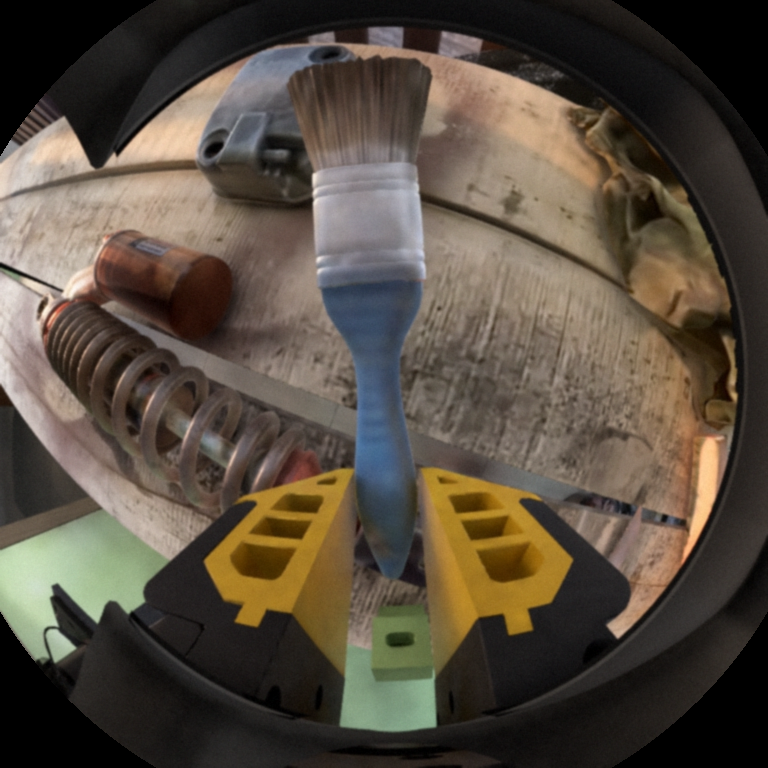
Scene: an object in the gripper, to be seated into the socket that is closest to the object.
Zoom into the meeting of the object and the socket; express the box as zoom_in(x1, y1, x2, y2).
zoom_in(260, 490, 460, 690)
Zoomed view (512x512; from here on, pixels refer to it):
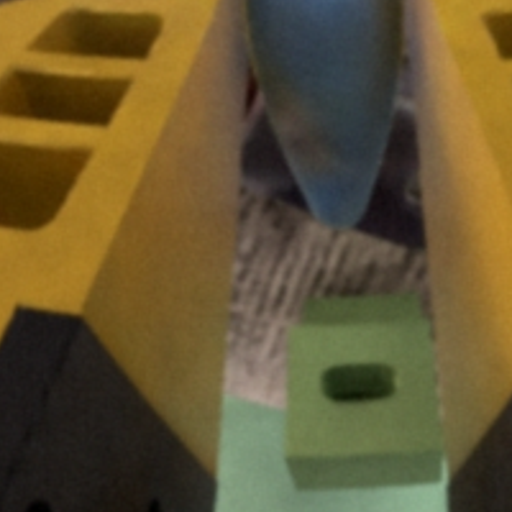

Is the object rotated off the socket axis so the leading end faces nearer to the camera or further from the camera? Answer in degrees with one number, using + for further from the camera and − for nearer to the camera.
-3

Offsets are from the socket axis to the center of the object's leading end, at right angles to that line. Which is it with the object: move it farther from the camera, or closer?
Move it closer to the camera, 8.0 mm.

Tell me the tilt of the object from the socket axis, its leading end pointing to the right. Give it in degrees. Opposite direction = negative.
-1

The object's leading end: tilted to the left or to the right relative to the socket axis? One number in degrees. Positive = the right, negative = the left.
-1
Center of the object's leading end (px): (340, 223)
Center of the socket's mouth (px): (359, 382)
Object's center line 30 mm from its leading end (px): (329, 77)
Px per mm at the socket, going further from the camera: 4.5
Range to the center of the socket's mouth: 15.7 cm
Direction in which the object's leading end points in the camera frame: [0.06, 0.97, 0.24]
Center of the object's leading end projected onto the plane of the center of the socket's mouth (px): (354, 347)
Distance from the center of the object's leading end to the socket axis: 8.0 mm
